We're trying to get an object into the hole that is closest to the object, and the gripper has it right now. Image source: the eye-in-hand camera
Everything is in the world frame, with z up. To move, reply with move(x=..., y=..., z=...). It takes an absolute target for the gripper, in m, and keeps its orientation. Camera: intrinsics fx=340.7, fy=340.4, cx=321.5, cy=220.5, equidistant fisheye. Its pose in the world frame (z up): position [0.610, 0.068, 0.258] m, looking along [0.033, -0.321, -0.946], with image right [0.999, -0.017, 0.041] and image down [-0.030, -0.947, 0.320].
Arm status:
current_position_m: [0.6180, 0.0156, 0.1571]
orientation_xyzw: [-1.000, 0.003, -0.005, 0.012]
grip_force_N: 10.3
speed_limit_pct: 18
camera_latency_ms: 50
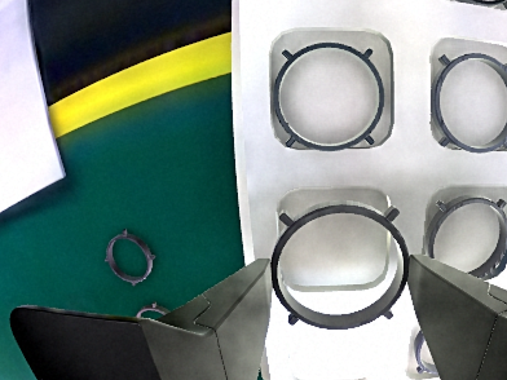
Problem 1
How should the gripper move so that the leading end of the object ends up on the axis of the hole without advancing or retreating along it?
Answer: move(x=0.6192, y=0.0080, z=0.1571)
